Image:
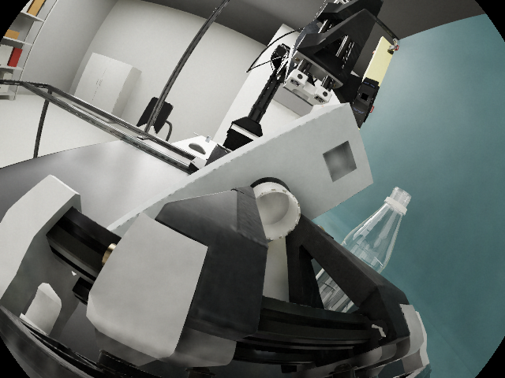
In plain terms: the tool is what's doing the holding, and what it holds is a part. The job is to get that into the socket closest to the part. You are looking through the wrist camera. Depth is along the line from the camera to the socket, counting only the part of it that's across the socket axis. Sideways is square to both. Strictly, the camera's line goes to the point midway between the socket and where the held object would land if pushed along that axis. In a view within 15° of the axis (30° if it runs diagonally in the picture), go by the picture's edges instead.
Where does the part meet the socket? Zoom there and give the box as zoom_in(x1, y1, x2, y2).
zoom_in(210, 160, 310, 260)
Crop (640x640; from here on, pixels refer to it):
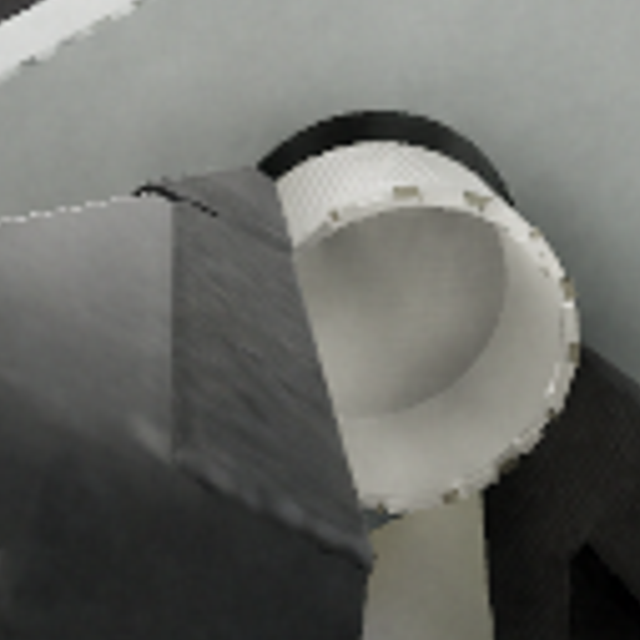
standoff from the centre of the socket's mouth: 2.6 mm
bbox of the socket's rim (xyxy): [217, 110, 519, 398]
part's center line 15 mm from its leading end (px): (404, 345)

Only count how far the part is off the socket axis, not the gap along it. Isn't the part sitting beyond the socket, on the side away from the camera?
Yes

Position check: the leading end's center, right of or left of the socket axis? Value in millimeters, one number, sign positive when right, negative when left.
-1.3
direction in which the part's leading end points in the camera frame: [-0.13, -0.29, 0.95]
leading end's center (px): (369, 284)
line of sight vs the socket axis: 24°
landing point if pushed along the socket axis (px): (364, 274)
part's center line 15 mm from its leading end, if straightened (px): (402, 347)
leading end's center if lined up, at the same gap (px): (376, 270)
